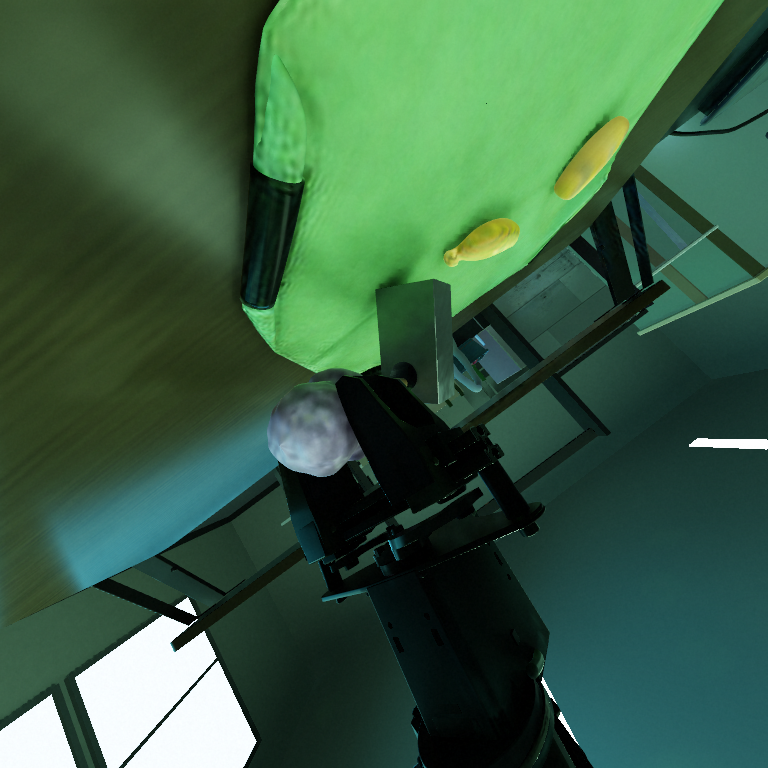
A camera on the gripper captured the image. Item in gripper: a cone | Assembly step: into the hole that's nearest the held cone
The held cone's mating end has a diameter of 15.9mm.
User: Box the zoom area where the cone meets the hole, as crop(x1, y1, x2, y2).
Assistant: crop(370, 320, 470, 420)
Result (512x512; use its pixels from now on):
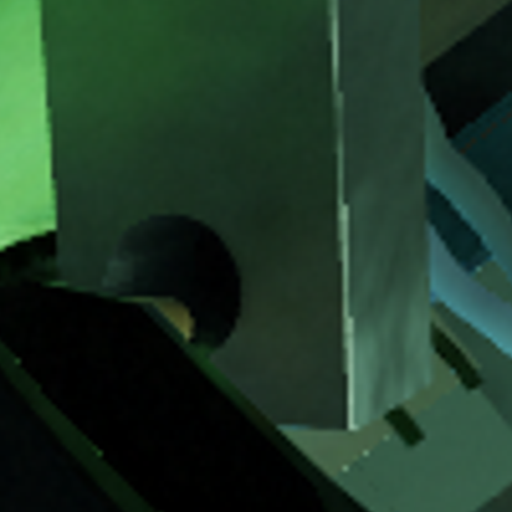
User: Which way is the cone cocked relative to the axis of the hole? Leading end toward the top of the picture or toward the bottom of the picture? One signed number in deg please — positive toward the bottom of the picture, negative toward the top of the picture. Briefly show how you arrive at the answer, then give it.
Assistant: Leading end at [176, 319]
10 mm back along its center line: [136, 339]
If it were straight, that would be at [135, 334]
The difference has a component of 5.2 px toward the bottom of the picture
At about 8.98 px/mm, that's 5.2 / 8.98 = 0.6 mm
Its back end leans asin(0.6 / 10) = 3° that way, so its leading end points toward the top of the picture
So: -3
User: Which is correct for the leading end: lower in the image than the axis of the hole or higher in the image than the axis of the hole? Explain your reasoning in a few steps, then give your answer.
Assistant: Leading end at [176, 319], hole at [170, 289]
Gap along the axis ≈ 1.4 mm
Pushed straight in, it lands at [181, 317]
Its miss has a component of 30.0 px toward the bottom of the picture
Scale that way ≈ 8.49 px/mm
Offset = 30.0 / 8.49 = 3.5 mm
So: lower
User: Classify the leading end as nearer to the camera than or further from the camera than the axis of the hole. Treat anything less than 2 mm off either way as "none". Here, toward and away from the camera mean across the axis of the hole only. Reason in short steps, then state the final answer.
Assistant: Leading end at [176, 319], hole at [170, 289]
Gap along the axis ≈ 1.4 mm
Pushed straight in, it lands at [181, 317]
Its miss has a component of 1.5 px nearer to the camera
Scale that way ≈ 7.43 px/mm
Offset = 1.5 / 7.43 = 0.2 mm
So: none
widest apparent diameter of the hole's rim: 154 px
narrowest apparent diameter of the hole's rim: 134 px
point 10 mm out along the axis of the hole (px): [129, 303]
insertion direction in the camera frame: [0.52, -0.17, 0.84]
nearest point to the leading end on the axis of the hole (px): [165, 291]
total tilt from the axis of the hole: 3 degrees
